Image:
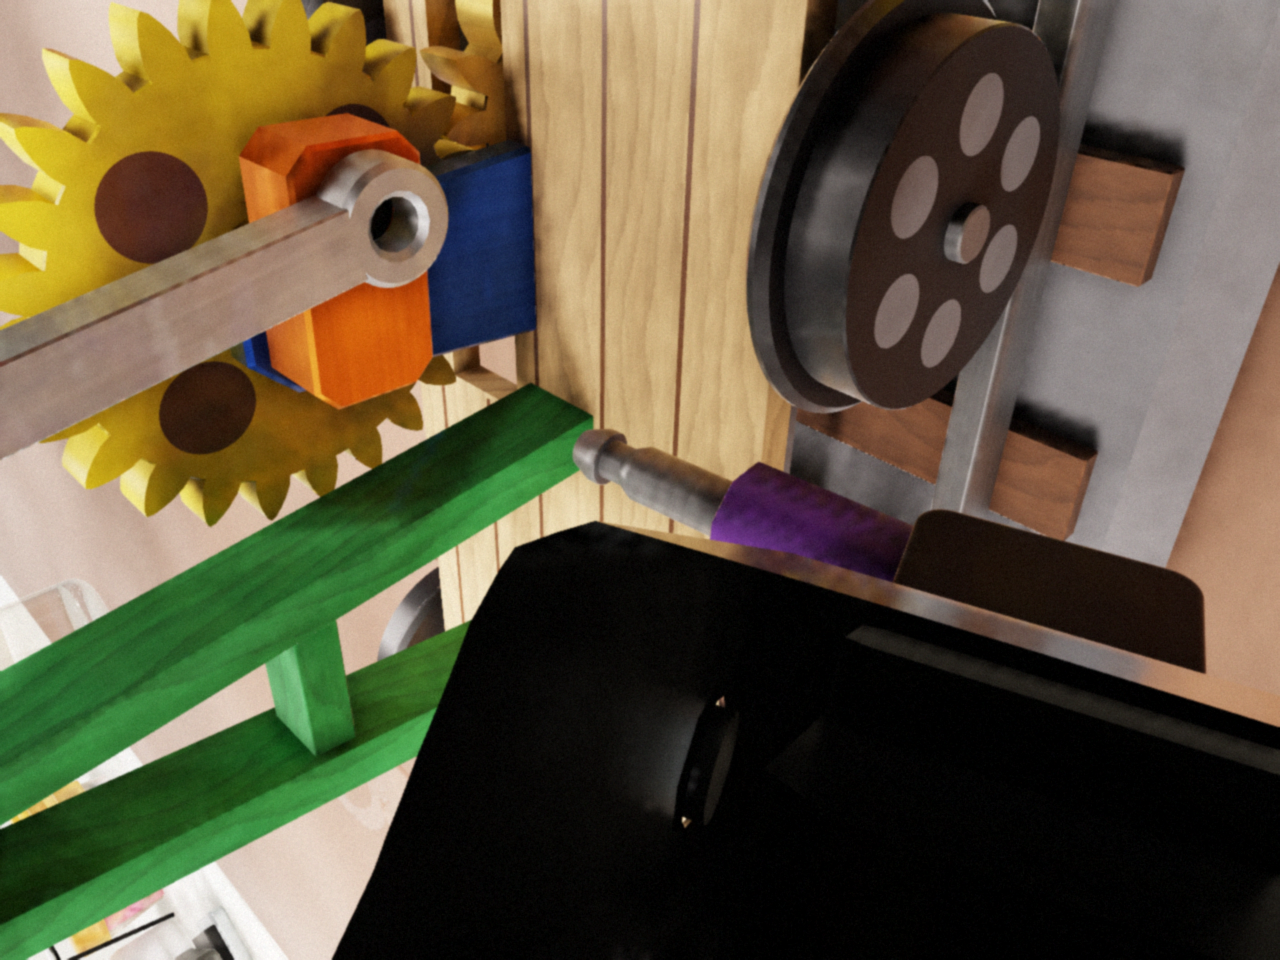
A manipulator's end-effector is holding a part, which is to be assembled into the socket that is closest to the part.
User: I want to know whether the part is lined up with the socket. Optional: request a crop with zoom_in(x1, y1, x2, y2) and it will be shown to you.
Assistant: zoom_in(250, 20, 960, 730)
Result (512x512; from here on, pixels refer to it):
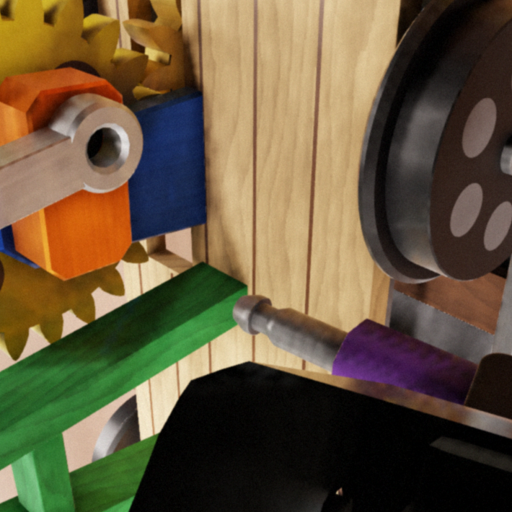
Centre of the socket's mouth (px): (107, 149)
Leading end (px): (240, 307)
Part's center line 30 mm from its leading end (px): (418, 387)
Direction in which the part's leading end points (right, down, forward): [-0.80, -0.36, 0.47]
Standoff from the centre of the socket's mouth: 30.7 mm
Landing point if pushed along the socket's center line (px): (119, 242)
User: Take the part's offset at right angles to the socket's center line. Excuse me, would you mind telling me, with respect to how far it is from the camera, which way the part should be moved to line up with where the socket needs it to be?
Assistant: Nearer the camera
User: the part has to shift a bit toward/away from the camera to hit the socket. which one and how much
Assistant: toward, 10.3 mm
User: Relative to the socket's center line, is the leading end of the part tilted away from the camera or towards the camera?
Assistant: Towards
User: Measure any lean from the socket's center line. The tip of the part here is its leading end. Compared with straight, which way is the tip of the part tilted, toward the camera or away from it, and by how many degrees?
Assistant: Toward the camera, 7°
